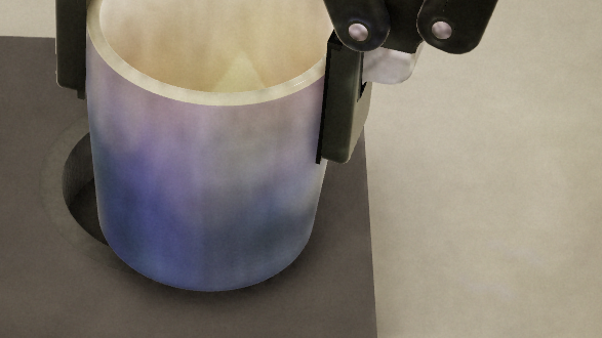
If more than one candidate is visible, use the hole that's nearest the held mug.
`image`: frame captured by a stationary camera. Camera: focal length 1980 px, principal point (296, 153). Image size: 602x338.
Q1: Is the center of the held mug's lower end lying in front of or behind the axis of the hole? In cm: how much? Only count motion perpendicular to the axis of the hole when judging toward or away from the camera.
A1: in front, 1.59 cm
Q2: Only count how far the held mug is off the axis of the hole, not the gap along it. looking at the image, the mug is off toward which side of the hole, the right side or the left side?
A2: the right side
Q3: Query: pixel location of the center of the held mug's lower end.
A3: (205, 218)
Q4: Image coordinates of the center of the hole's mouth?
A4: (175, 180)
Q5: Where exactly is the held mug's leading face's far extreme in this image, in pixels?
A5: (207, 147)
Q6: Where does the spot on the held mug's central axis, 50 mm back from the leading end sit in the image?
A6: (214, 68)
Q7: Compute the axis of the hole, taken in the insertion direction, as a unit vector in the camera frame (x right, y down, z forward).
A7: [-0.06, 0.73, 0.68]
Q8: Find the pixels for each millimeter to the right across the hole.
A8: 3.9
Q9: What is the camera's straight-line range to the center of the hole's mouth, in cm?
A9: 51.5 cm
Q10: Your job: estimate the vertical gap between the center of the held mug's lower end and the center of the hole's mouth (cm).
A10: 0.23 cm
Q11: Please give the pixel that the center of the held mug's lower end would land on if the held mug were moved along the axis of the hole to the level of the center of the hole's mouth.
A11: (205, 225)
